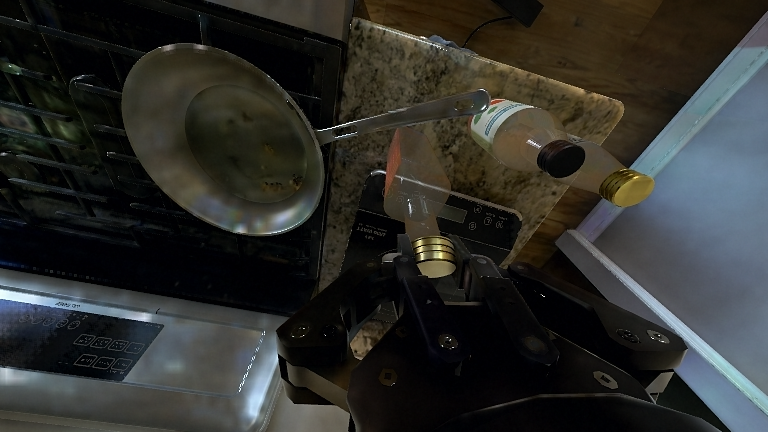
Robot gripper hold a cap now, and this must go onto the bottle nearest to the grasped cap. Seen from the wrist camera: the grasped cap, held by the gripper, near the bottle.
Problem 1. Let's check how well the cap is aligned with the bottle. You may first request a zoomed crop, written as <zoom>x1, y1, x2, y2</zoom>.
<zoom>360, 200, 460, 300</zoom>
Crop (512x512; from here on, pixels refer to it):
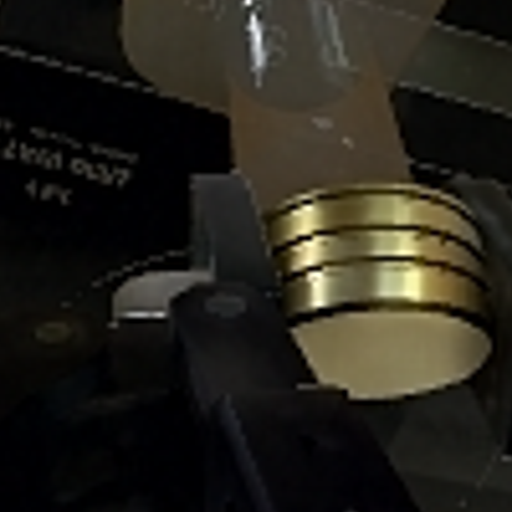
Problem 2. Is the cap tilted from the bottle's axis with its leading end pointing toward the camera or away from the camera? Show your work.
Leading end at [358, 239]
10 mm back along its center line: [366, 309]
If it were straight, that would be at [369, 291]
The difference has a component of 20.9 px away from the camera
At about 5.73 px/mm, that's 20.9 / 5.73 = 3.6 mm
Its tail end leans asin(3.6 / 10) = 21° that way, so its leading end points toward the camera
So: toward
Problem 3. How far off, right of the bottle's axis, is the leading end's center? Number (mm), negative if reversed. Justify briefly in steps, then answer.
Leading end at [358, 239], bottle at [327, 215]
Gap along the axis ≈ 5.7 mm
Pushed straight on, it lands at [352, 212]
Its miss has a component of 25.6 px right
Scale that way ≈ 7.32 px/mm
Offset = 25.6 / 7.32 = 3.5 mm
So: 3.5
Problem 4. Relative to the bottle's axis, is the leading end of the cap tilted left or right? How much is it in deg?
4° right
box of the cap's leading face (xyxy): [243, 181, 477, 289]
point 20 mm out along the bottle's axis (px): [345, 319]
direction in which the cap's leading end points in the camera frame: [0.01, -0.82, 0.58]
